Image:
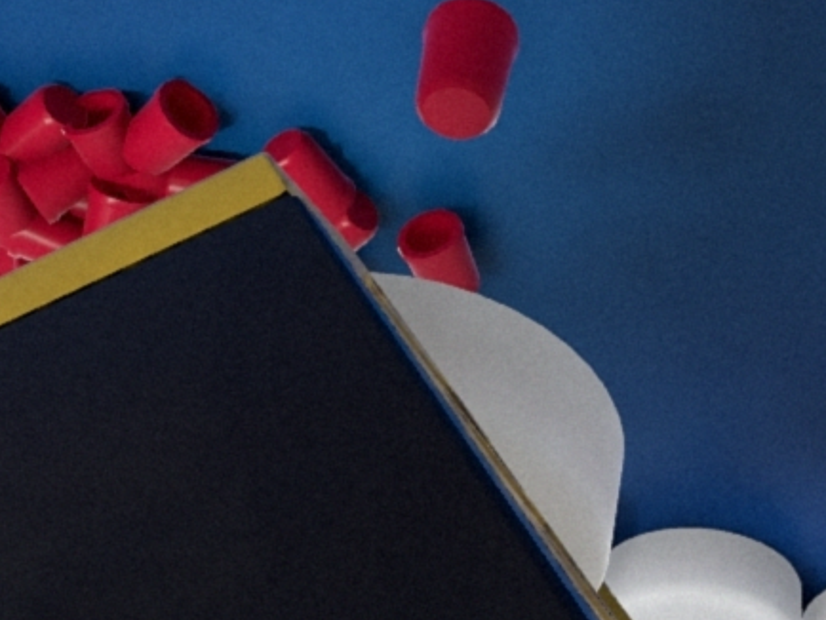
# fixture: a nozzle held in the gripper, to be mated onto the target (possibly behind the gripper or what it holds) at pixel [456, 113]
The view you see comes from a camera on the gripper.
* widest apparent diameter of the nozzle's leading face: 439 px
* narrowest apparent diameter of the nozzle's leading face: 259 px
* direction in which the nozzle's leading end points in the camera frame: [0.19, -0.74, 0.65]
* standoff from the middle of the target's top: 29 mm
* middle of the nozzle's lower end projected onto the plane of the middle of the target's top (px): (457, 153)
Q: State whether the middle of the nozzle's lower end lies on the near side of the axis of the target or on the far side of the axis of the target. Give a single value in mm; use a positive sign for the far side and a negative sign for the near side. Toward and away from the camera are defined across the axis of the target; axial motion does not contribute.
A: +4
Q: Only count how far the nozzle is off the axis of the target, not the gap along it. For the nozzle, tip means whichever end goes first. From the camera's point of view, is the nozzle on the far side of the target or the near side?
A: The far side
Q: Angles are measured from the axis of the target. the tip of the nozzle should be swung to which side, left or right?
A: left
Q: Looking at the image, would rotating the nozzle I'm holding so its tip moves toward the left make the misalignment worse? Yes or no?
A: No
